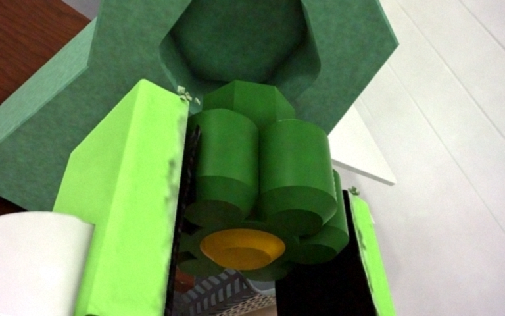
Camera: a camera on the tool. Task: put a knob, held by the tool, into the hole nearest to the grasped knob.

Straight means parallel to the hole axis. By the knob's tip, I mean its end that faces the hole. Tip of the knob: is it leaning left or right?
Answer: Right.

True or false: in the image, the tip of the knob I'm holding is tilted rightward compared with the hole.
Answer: True

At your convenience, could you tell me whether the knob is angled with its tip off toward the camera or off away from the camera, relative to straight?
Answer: Toward

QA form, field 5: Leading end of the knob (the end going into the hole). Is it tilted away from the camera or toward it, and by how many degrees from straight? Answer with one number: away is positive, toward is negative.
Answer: -8°

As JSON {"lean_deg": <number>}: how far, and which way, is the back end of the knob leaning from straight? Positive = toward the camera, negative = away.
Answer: {"lean_deg": -8}
